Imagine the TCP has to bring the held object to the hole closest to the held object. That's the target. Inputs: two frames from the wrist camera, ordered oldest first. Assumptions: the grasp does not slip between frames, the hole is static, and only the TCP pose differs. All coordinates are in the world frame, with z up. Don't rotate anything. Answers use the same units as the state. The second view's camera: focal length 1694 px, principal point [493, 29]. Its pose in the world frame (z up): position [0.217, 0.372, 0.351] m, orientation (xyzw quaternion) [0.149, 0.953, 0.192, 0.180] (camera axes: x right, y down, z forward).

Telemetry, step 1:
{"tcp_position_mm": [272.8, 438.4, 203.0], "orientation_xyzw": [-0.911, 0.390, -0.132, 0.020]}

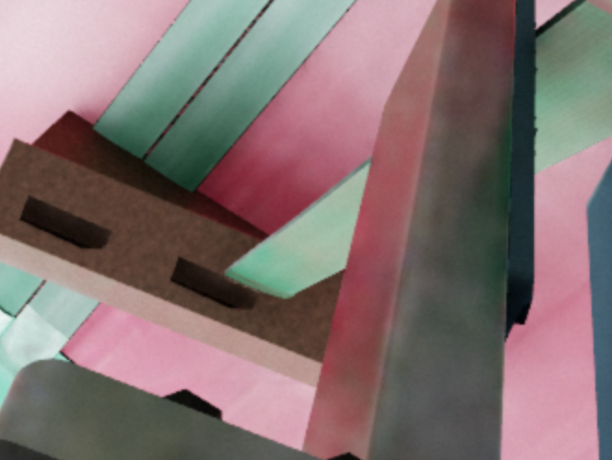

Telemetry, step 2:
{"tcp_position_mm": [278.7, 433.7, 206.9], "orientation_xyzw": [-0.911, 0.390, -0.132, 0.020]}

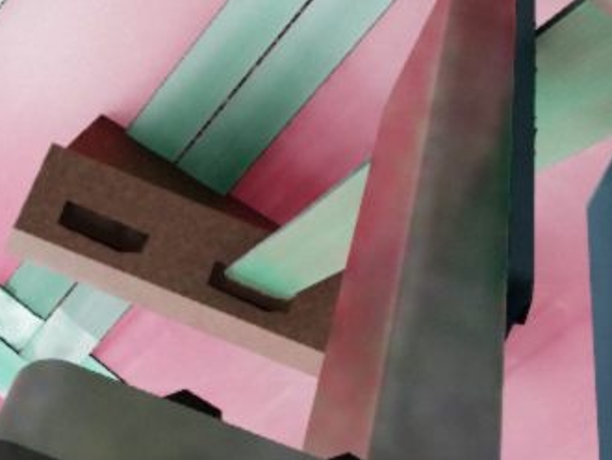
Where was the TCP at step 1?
[272.8, 438.4, 203.0]
